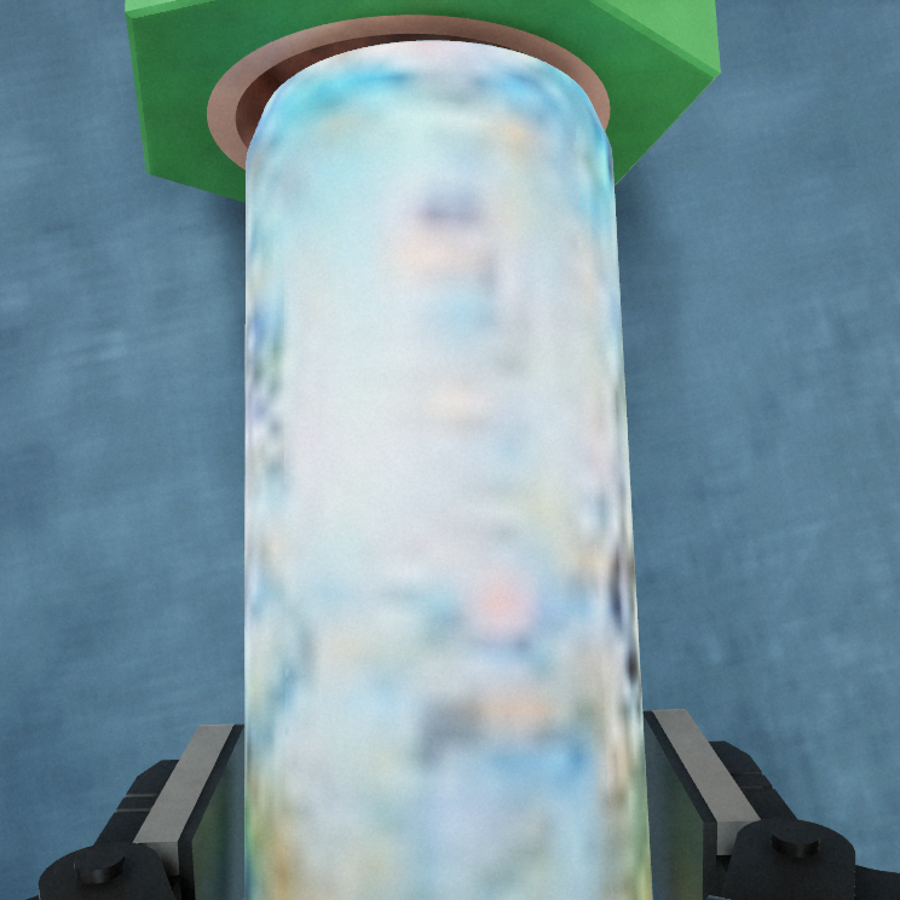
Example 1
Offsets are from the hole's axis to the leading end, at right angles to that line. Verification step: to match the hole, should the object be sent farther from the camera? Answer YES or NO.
YES
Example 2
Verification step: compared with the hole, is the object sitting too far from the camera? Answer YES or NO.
NO
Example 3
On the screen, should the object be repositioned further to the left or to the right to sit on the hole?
It should be repositioned further to the left.
